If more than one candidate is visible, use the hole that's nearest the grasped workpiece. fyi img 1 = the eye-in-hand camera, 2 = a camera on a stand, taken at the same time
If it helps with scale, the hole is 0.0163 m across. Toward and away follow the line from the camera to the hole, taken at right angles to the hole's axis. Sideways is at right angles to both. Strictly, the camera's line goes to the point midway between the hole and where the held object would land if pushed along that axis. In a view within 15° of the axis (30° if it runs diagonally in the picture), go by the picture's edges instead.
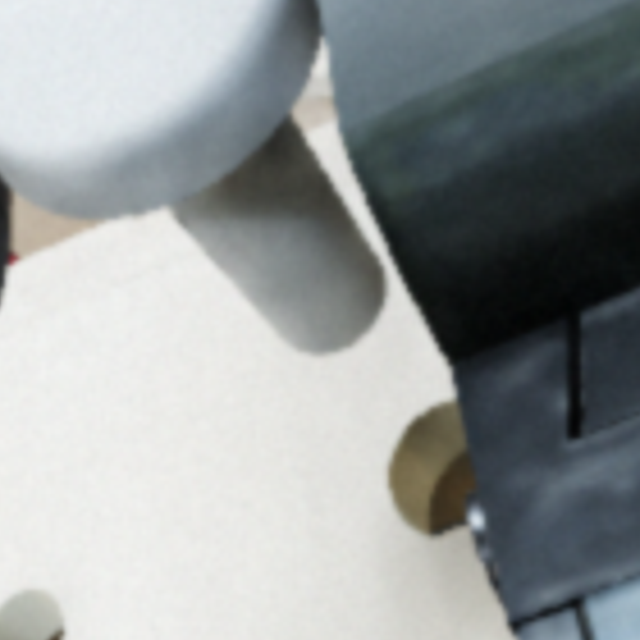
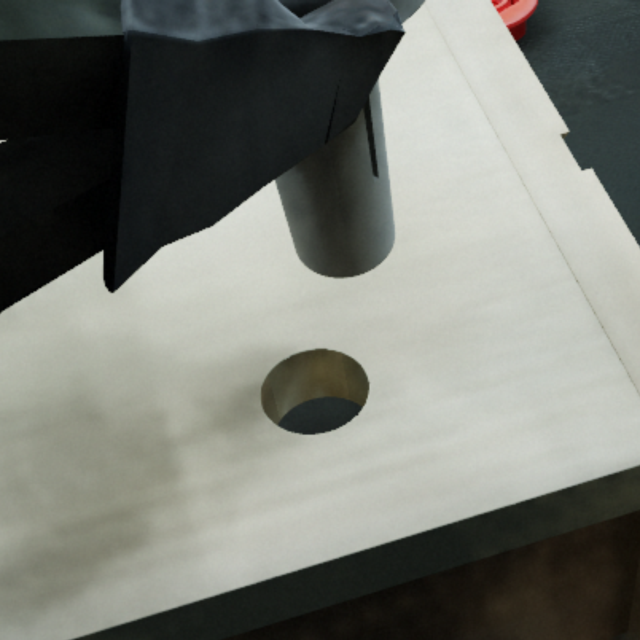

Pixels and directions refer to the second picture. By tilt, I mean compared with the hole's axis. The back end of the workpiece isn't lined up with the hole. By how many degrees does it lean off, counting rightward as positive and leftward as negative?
-2°
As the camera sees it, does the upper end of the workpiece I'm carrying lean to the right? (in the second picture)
No
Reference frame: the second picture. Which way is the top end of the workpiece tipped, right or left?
It's tipped left.
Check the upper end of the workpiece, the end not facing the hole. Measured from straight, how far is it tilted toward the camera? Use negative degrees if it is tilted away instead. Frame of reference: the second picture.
5°
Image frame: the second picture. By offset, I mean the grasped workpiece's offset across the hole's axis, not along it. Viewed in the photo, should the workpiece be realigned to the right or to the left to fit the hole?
Left
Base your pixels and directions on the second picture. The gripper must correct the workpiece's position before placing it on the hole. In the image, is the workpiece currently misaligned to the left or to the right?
To the right
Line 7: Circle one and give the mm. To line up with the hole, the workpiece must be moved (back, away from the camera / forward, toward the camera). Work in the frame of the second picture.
Forward, toward the camera, 3 mm
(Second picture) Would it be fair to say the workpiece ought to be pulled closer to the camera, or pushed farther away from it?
pulled
